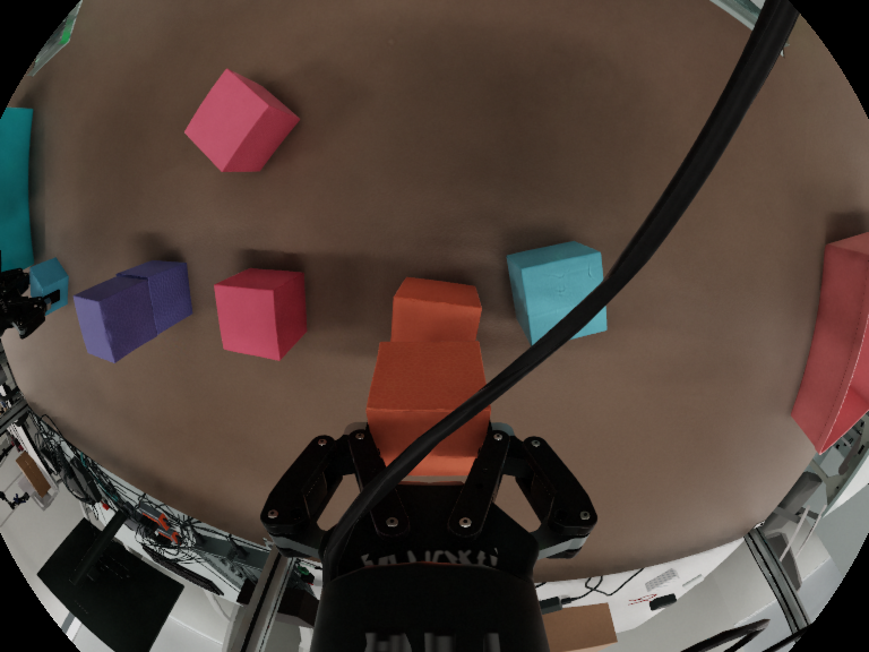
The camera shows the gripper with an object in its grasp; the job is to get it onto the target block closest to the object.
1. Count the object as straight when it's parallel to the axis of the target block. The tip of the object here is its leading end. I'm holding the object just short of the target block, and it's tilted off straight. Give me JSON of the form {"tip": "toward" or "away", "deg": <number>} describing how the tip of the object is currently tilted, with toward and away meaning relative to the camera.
{"tip": "toward", "deg": 10}
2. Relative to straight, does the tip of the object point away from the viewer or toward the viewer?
toward
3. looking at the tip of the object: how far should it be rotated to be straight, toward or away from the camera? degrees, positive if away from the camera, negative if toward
+10°
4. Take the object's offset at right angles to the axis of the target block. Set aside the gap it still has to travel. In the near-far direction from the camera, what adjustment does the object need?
Move it nearer the camera.
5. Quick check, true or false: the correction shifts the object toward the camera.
True
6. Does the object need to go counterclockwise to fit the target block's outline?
No
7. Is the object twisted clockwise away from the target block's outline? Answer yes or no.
No
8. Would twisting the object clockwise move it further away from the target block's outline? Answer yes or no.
No
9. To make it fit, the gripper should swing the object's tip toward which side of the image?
Right
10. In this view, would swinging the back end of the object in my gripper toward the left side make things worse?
No
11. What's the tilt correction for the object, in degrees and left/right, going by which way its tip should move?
5° right
